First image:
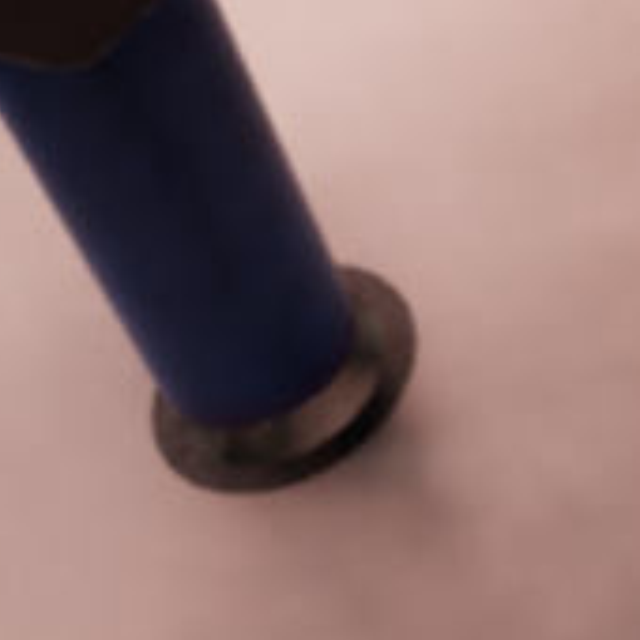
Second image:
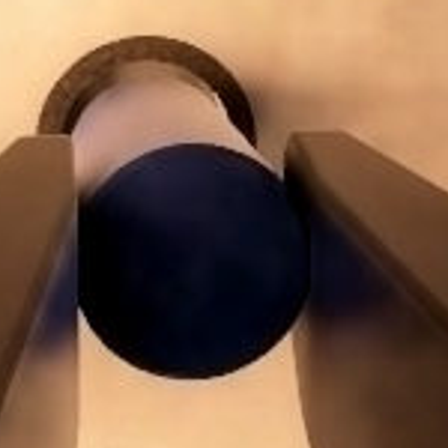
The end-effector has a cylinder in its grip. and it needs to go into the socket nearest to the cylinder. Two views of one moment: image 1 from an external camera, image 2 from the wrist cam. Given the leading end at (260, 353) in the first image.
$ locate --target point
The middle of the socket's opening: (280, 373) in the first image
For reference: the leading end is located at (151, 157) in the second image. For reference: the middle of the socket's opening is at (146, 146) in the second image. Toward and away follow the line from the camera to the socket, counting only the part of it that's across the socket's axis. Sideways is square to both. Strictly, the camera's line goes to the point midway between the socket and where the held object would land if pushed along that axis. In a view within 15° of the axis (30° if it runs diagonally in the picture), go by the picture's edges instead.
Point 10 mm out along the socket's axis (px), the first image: (226, 289)
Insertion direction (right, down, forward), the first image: [0.39, 0.65, 0.65]
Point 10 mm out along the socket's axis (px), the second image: (157, 169)
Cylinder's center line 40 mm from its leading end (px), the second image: (184, 237)
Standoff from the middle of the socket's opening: 3.0 mm
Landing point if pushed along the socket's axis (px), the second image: (148, 150)
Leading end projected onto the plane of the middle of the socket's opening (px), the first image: (276, 377)
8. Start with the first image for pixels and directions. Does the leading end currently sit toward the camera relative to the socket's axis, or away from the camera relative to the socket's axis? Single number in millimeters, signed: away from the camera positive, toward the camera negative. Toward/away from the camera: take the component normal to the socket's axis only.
-0.1
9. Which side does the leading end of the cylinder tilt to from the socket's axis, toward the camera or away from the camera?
Toward
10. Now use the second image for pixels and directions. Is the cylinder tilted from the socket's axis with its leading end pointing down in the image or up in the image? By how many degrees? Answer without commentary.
Down, 4°
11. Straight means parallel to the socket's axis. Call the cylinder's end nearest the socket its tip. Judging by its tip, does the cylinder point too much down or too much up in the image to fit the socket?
down
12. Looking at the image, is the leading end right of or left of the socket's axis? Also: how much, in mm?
Right, 0.2 mm
